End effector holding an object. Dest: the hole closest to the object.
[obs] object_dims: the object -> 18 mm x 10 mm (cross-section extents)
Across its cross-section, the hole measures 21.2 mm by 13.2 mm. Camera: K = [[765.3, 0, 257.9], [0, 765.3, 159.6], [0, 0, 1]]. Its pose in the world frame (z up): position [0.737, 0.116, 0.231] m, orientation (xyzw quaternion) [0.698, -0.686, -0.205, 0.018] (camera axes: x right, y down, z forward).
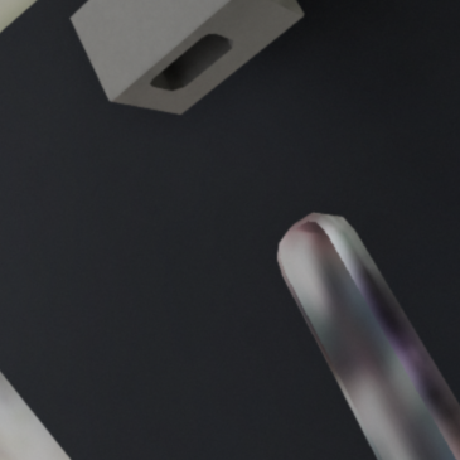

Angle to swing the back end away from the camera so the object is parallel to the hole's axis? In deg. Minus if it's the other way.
13
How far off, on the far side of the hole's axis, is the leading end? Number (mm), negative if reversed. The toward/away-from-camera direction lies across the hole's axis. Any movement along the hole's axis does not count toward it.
2.4
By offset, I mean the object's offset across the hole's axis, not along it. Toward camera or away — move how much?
2.4 mm toward the camera.
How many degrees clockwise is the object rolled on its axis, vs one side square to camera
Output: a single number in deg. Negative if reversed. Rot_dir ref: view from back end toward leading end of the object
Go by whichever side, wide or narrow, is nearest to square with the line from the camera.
-31
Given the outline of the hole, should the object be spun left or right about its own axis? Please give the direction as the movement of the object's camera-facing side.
right
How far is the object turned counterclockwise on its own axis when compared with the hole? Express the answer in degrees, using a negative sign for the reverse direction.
8
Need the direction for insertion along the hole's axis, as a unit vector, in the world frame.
[0.71, 0.56, -0.43]
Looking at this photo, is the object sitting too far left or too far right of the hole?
It's sitting too far right.
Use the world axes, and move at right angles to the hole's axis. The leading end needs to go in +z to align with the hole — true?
yes
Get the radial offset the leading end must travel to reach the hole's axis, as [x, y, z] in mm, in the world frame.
[-0.8, 4.0, 3.9]
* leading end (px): (303, 225)
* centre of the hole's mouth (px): (192, 63)
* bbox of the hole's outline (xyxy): [150, 33, 232, 91]
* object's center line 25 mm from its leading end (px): (356, 320)
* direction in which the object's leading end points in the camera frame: [-0.41, -0.75, 0.52]
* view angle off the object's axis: 64°
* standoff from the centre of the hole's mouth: 47.5 mm
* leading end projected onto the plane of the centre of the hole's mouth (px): (213, 57)
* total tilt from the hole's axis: 13°
